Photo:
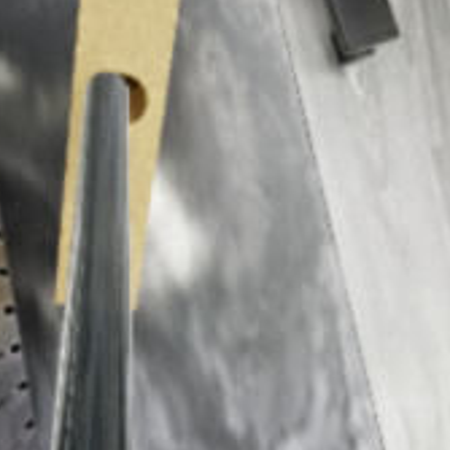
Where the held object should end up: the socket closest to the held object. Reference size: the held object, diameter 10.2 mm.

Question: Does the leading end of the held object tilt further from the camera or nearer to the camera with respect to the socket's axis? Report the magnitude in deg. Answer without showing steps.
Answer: 1° nearer
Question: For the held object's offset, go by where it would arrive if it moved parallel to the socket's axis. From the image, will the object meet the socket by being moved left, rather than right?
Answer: No
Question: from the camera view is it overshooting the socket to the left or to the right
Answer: to the left
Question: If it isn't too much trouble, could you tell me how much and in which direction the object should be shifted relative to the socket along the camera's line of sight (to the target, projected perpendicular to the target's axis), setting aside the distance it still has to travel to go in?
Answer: 3.3 mm away from the camera
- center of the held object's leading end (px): (106, 91)
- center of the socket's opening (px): (119, 100)
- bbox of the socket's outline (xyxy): [90, 73, 147, 126]
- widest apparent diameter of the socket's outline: 57 px
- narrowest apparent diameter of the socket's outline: 53 px
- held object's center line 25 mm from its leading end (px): (104, 134)
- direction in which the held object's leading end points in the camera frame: [-0.01, -0.53, 0.85]
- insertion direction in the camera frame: [0.00, -0.52, 0.86]
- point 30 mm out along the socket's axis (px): (117, 152)
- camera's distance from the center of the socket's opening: 21.7 cm
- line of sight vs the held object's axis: 22°
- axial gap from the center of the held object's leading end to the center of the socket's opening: 3.0 mm
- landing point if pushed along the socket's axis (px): (107, 86)
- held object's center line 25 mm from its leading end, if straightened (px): (103, 133)
